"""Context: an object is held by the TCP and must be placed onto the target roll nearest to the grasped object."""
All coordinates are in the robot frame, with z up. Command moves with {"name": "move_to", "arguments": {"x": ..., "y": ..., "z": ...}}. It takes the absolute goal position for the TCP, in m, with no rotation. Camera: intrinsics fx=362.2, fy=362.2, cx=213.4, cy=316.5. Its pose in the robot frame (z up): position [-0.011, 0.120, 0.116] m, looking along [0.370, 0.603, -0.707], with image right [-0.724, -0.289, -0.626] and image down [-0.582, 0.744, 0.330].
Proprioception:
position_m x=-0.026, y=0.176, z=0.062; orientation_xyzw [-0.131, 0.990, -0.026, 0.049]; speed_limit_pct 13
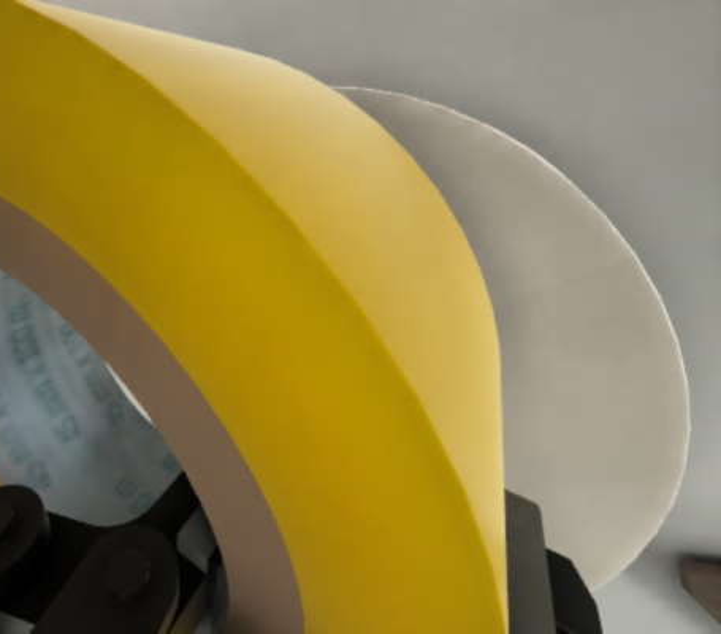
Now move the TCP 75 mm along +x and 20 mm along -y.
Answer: {"name": "move_to", "arguments": {"x": 0.049, "y": 0.156, "z": 0.062}}
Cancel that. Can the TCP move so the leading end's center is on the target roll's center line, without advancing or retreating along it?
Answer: {"name": "move_to", "arguments": {"x": -0.048, "y": 0.179, "z": 0.062}}
